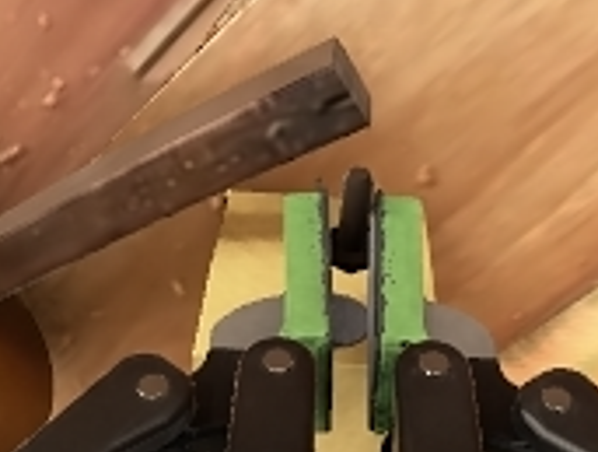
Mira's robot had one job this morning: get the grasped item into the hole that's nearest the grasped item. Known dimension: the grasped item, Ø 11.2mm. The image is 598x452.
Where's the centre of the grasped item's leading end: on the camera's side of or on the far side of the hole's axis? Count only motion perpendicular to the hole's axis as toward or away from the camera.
Camera's side
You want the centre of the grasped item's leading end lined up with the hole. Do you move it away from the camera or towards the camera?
Away
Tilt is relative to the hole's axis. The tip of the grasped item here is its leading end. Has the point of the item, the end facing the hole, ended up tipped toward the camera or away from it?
Away from it
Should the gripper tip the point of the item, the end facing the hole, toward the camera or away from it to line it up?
Toward the camera
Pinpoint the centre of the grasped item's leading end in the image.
(349, 259)
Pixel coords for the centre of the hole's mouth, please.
(330, 319)
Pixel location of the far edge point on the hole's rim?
(333, 295)
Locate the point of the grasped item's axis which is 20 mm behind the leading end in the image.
(358, 183)
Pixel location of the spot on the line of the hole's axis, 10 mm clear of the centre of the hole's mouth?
(334, 283)
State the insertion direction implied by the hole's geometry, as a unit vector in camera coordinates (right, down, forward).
[-0.11, 0.77, 0.62]
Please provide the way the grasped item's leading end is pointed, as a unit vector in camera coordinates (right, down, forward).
[-0.11, 0.66, 0.75]
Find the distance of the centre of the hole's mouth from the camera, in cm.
18.2 cm
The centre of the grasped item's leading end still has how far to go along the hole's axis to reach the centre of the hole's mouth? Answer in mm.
19.7 mm
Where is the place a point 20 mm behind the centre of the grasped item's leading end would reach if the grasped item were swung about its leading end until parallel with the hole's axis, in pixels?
(359, 172)
